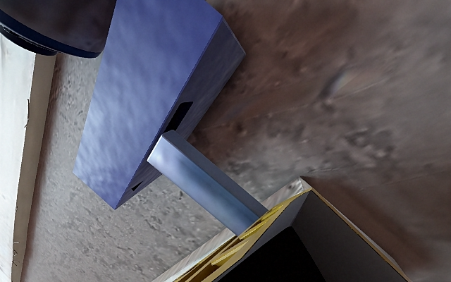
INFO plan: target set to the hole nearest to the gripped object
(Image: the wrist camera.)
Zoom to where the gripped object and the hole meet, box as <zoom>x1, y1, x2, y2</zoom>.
<zoom>50, 40, 280, 270</zoom>
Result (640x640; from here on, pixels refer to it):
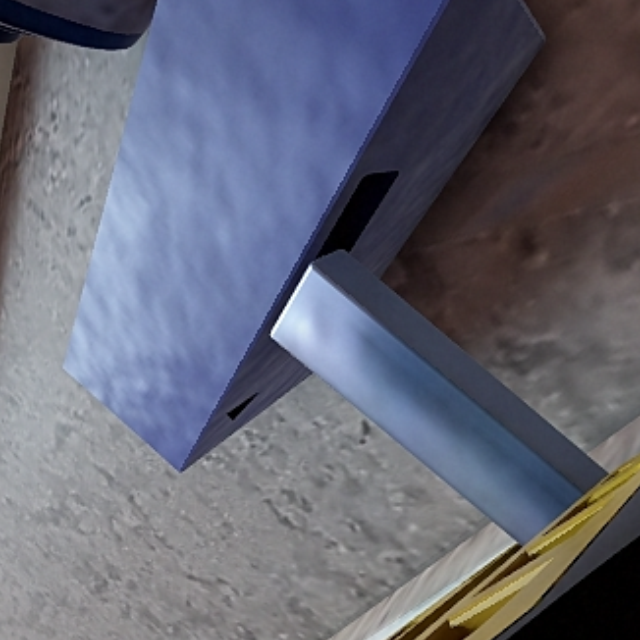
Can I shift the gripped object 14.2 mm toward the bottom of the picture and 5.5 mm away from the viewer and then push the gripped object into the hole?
Not yet. That move goes the wrong way. Shift the gripped object 14.2 mm toward the top of the picture and 5.5 mm away from the viewer. Then slide it straight in.
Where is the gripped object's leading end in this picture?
(304, 290)
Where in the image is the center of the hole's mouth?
(355, 219)
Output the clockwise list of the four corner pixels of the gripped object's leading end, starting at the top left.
(309, 260), (342, 245), (300, 315), (265, 336)
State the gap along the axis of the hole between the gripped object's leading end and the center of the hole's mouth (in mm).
4.3
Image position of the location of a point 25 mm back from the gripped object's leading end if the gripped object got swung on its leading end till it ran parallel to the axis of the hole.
(424, 397)
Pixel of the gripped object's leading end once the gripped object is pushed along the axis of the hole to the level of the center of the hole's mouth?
(283, 272)
